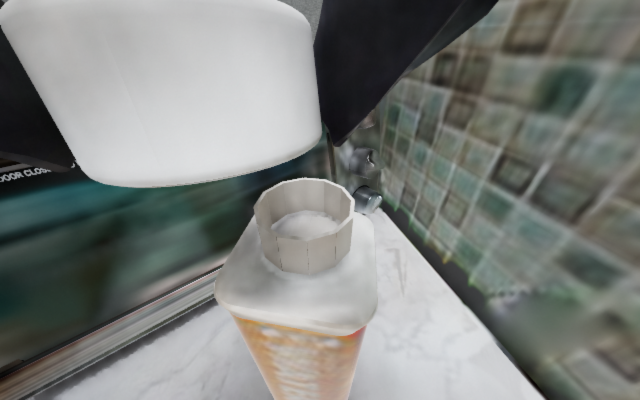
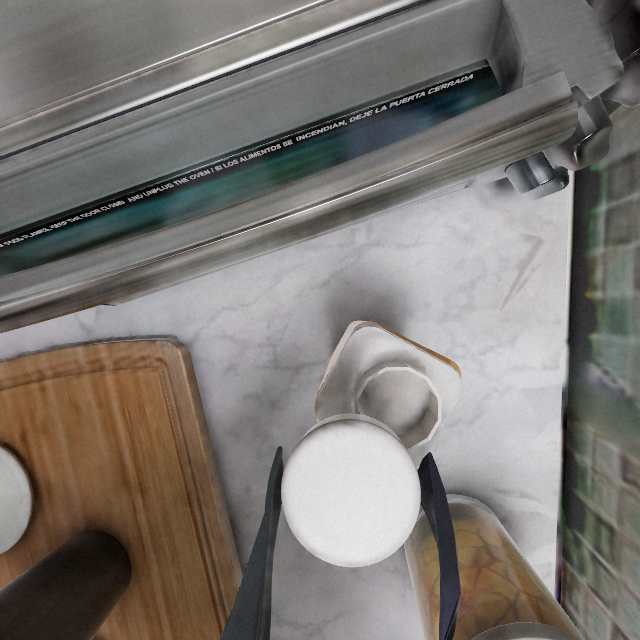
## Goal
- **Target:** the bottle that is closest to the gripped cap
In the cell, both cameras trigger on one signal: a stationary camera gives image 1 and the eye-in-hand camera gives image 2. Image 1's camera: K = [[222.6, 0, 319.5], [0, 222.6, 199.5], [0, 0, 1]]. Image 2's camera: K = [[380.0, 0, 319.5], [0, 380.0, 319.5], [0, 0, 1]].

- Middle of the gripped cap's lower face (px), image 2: (350, 475)
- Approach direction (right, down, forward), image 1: [0.01, 0.80, 0.60]
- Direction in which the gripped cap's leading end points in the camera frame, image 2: [0.07, 0.12, 0.99]
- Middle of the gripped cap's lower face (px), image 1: (222, 147)
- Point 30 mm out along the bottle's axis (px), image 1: (299, 120)
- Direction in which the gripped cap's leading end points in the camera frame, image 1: [0.07, 0.88, 0.47]
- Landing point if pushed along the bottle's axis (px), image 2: (349, 443)
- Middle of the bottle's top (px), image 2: (397, 409)
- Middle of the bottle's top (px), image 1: (305, 203)
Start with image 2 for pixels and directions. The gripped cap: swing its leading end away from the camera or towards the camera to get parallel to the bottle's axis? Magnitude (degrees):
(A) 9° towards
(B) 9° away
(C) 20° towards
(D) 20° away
A
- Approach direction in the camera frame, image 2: [0.07, -0.04, 1.00]
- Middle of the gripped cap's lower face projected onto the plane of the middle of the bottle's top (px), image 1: (251, 246)
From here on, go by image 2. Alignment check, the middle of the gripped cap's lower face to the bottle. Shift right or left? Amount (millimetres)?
23.1 mm right
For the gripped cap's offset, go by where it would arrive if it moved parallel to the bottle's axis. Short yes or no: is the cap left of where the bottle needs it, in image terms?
Yes
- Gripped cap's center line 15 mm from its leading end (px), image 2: (350, 489)
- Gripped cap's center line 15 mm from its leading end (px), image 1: (199, 64)
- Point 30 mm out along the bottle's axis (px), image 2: (409, 433)
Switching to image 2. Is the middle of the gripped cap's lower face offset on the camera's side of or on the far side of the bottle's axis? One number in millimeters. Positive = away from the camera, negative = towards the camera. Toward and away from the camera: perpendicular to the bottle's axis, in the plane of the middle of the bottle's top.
+9.9
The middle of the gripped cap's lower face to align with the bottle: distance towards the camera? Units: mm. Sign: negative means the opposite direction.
+9.9
